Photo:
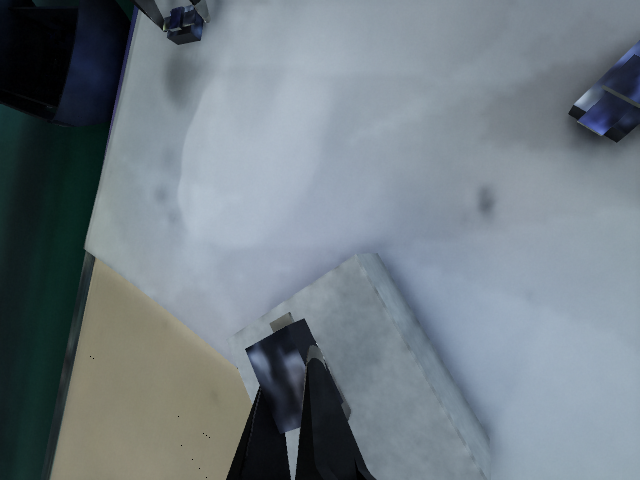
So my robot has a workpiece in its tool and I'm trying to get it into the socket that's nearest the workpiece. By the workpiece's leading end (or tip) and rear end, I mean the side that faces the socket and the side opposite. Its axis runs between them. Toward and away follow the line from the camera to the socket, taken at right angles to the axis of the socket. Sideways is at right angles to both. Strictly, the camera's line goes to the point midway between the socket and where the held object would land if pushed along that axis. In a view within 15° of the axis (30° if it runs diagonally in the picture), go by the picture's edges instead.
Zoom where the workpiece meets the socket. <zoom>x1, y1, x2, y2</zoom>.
<zoom>210, 200, 490, 480</zoom>
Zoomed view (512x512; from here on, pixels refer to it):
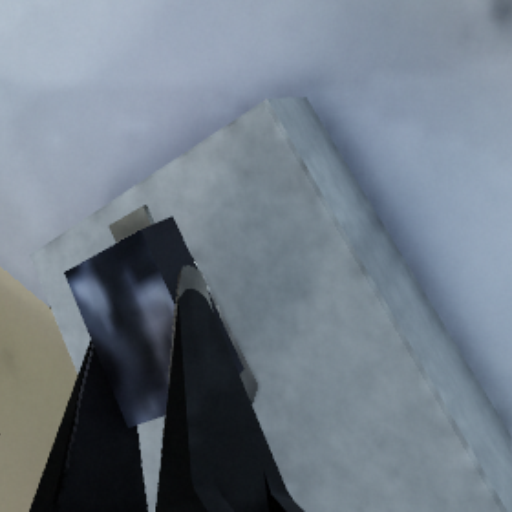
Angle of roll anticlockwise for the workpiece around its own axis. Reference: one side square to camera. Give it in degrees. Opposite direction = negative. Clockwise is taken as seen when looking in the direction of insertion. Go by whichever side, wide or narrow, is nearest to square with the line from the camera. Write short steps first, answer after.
Across its leading end, its midline runs from x=164, y=270 to x=191, y=331
Square to the camera, that would run from x=161, y=272 to x=194, y=329
So it's rolled about 7° clockwise
=> -7
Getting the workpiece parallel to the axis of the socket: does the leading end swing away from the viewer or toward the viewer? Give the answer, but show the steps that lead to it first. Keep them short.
If it were straight, the workpiece would be seen about 37° from end-on
It's seen about 40° from end-on
Its rear end leans 40 - 37 = 3° away from the viewer, so its leading end points toward the viewer
=> Away
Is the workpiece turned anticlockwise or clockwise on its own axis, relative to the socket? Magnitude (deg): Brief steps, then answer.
Across its leading end, its midline runs from x=164, y=270 to x=191, y=331
Matched to the socket, that would run from x=163, y=271 to x=192, y=330
So it's rolled about 2° clockwise
=> Clockwise, 2 degrees
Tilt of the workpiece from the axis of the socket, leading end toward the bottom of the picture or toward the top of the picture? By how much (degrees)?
0 degrees
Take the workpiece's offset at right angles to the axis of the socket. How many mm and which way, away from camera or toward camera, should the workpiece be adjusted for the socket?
24.7 mm away from the camera.
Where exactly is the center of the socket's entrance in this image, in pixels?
x=196, y=343
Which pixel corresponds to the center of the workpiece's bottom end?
x=177, y=300
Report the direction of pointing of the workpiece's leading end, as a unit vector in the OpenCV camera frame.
[0.51, -0.02, 0.86]
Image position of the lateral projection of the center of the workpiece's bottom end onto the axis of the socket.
x=116, y=410
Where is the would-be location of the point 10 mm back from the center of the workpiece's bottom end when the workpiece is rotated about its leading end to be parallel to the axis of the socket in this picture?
x=145, y=321
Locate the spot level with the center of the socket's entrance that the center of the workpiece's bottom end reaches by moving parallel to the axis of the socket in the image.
x=247, y=254
